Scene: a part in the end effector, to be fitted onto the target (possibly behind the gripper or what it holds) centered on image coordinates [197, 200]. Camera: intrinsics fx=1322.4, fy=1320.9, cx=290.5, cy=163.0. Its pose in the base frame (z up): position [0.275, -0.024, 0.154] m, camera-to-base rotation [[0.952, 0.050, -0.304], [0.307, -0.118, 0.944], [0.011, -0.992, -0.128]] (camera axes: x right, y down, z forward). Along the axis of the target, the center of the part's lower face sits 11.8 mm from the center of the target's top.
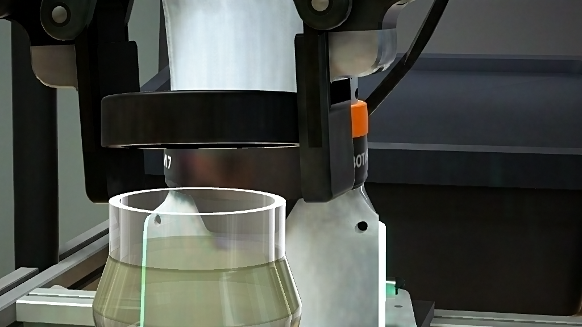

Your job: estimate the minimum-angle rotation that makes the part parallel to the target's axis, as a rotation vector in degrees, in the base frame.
[7, 4, 0]
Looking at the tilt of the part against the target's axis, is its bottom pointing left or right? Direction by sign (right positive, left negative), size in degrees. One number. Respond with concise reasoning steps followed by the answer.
Bottom at (209, 146)
10 mm back along its center line: (209, 103)
If it were straight, that would be at (209, 103)
The difference has a component of 0.5 px left
At about 4.33 px/mm, that's 0.5 / 4.33 = 0.1 mm
Its upper end leans asin(0.1 / 10) = 1° that way, so its bottom points right
Final answer: +1
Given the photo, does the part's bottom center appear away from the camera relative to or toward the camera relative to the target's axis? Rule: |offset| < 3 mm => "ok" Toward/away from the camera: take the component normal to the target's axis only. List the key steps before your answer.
Bottom at (209, 146), target at (197, 200)
Gap along the axis ≈ 11.8 mm
Pushed straight on, it lands at (209, 196)
Its miss has a component of 4.1 px away from the camera
Scale that way ≈ 0.67 px/mm
Offset = 4.1 / 0.67 = 6.1 mm
Final answer: away
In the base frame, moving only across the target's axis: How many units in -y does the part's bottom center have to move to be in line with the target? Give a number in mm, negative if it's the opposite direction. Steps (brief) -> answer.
Move right ≈ -2.7 mm, along [0.93, 0.37, 0.00]
Move away from the camera ≈ -6.2 mm, along [-0.37, 0.93, 0.00]
y: -2.7 × 0.37 + -6.2 × 0.93 = -6.8 mm
Final answer: +6.8
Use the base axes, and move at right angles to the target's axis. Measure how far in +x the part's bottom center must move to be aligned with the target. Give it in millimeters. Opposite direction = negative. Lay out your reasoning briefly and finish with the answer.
Move right ≈ -2.7 mm, along [0.93, 0.37, 0.00]
Move away from the camera ≈ -6.2 mm, along [-0.37, 0.93, 0.00]
x: -2.7 × 0.93 + -6.2 × -0.37 = -0.2 mm
Final answer: -0.2
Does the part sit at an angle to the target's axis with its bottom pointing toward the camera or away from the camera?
toward
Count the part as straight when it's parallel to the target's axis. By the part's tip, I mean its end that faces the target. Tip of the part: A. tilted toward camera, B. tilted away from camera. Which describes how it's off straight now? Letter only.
A
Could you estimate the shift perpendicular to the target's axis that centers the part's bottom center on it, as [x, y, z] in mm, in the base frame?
[-0.2, -6.8, 0.0]
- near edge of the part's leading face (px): (210, 142)
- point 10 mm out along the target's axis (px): (197, 156)
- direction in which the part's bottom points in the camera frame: [0.01, 1.00, -0.01]
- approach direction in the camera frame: [-0.01, 0.99, 0.13]
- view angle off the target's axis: 81°
